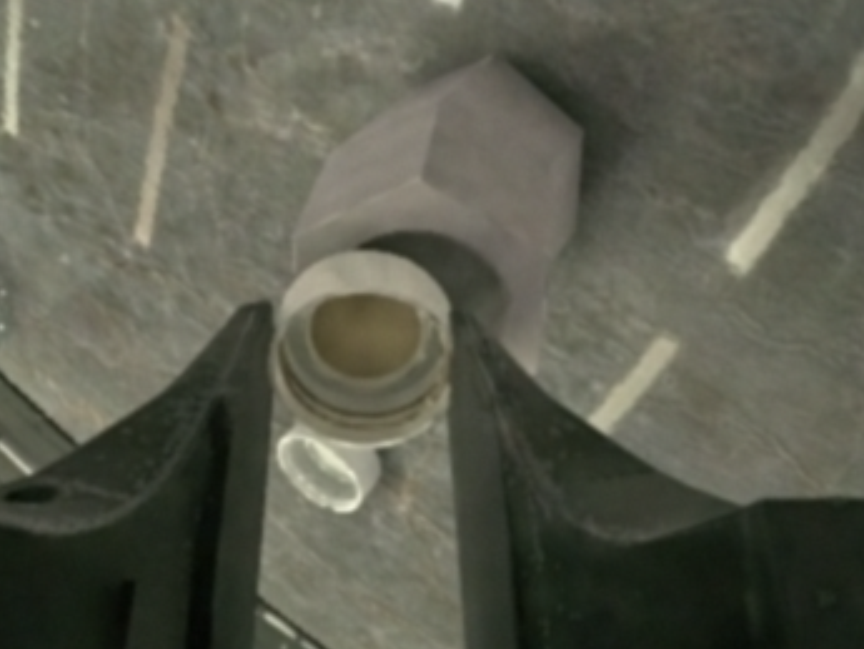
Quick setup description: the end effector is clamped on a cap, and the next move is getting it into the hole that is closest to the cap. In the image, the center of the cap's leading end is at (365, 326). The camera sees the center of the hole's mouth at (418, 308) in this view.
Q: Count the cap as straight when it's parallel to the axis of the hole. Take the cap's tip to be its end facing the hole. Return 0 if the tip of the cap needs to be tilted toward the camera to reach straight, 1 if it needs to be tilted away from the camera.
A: 0
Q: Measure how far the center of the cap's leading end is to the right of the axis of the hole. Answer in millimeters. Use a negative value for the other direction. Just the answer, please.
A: -8
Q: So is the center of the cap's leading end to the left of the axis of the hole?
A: yes
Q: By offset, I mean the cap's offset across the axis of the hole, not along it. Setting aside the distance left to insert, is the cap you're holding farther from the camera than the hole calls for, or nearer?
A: Farther
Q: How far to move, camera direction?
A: 3 mm toward the camera.
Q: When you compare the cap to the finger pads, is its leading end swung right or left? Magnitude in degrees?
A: 0 degrees
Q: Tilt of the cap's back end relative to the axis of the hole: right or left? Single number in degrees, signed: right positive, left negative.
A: 7
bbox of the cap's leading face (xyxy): [279, 247, 452, 398]
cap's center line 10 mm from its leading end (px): (364, 358)
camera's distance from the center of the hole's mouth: 16.0 cm
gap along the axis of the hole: 4 mm
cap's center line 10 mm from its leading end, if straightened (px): (355, 363)
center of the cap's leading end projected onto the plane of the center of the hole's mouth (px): (370, 311)
